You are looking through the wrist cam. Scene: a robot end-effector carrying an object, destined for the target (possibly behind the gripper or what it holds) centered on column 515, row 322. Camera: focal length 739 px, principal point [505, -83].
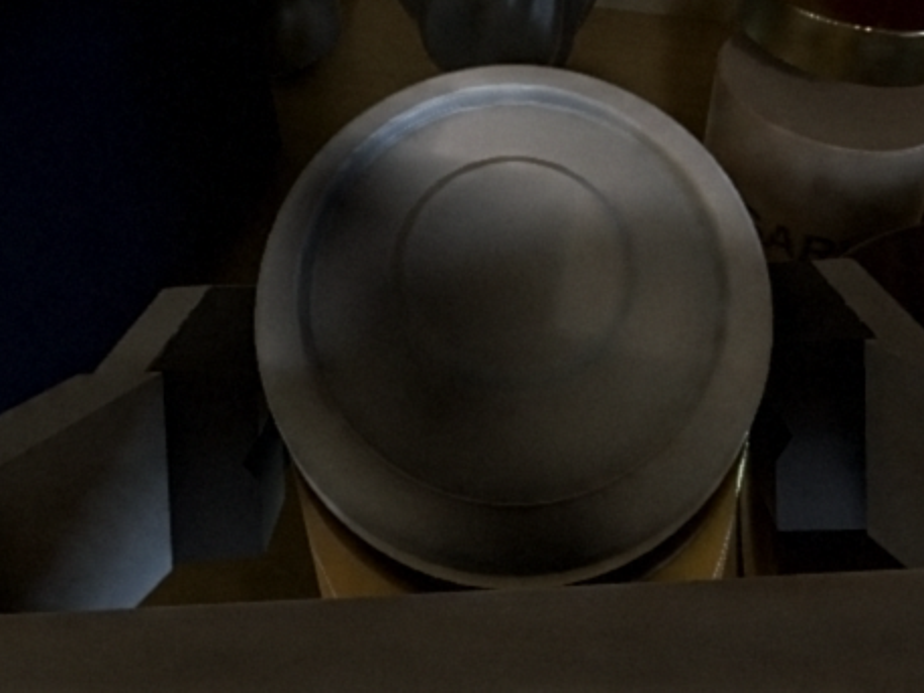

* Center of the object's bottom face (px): [512, 272]
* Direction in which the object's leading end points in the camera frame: [0.01, 0.81, 0.58]
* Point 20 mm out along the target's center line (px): [512, 178]
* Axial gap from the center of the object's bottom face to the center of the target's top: 7.4 mm
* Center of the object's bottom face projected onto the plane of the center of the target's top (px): [513, 321]

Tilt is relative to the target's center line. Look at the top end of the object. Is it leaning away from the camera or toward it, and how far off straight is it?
Toward the camera, 11 degrees

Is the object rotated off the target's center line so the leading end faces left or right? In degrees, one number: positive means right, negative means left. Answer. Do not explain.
0
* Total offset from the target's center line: 0.2 mm
